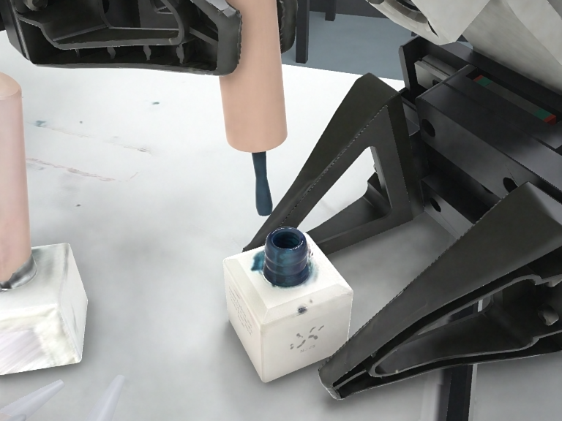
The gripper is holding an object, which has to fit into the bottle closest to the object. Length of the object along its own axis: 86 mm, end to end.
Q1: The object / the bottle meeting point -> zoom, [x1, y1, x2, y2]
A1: [210, 140, 390, 320]
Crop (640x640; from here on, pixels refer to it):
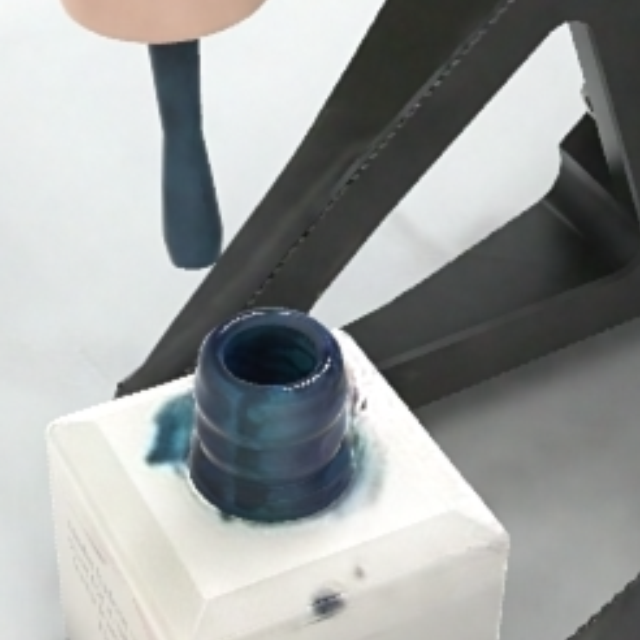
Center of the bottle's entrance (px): (270, 349)
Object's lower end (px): (195, 263)
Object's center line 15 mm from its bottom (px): (179, 104)
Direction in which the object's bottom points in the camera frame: [0.06, 0.79, 0.61]
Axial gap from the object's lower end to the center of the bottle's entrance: 5.2 mm
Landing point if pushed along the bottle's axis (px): (197, 313)
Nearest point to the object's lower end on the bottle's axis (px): (271, 299)
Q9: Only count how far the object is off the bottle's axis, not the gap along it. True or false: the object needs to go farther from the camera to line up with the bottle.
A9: False
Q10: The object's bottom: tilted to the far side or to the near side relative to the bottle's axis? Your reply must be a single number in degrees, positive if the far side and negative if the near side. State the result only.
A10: -1
